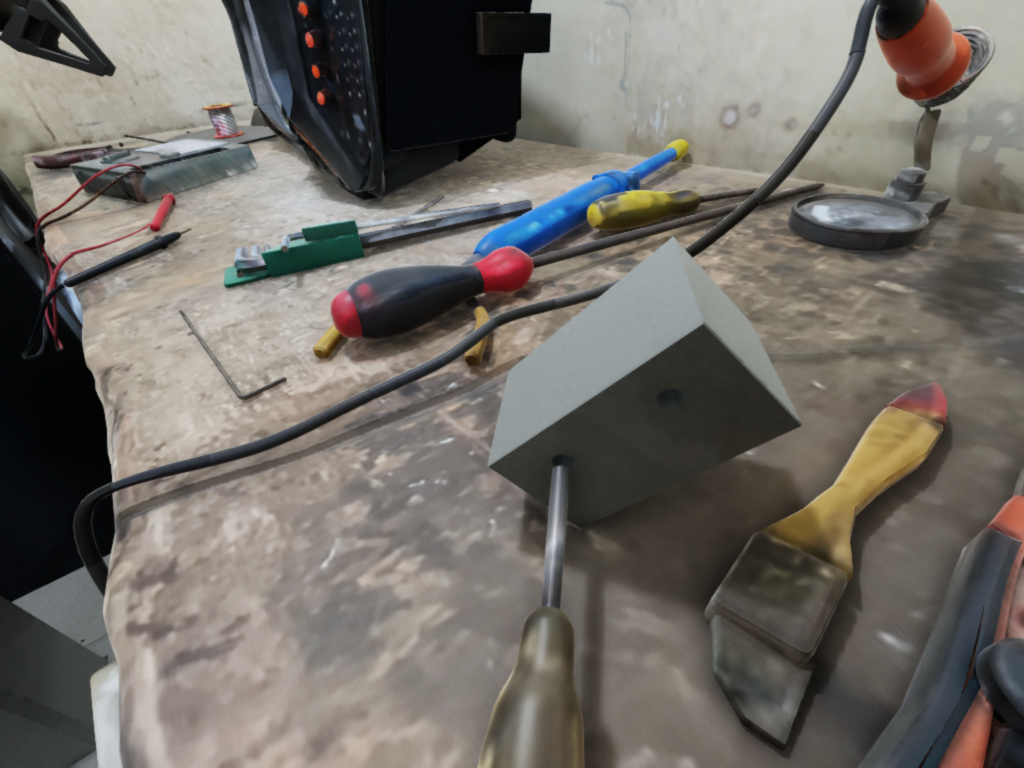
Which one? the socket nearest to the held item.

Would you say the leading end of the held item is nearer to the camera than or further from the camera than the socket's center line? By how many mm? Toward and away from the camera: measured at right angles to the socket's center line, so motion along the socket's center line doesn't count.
0.6 mm nearer
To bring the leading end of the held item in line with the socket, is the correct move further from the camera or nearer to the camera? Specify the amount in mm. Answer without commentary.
0.6 mm further
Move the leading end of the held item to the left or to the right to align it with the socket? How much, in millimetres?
0.7 mm right
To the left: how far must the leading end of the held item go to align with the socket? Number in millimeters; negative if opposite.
-0.7
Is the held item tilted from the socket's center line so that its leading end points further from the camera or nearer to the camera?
Nearer
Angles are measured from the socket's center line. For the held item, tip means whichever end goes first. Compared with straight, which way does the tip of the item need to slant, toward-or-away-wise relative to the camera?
Away from the camera
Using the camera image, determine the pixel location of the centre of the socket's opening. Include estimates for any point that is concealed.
x=563, y=462
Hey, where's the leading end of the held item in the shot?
x=560, y=468
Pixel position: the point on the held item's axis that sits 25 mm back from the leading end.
x=555, y=556
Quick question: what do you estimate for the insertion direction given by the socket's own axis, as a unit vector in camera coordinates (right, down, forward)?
[0.13, -0.64, 0.76]
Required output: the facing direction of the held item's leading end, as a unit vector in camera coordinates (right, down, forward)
[0.12, -0.70, 0.71]
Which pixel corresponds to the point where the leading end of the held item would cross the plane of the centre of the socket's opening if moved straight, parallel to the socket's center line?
x=560, y=460
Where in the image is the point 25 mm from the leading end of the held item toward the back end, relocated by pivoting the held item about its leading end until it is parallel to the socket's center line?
x=555, y=551
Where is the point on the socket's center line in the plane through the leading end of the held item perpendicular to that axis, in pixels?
x=562, y=469
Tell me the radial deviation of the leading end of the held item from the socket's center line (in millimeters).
0.9
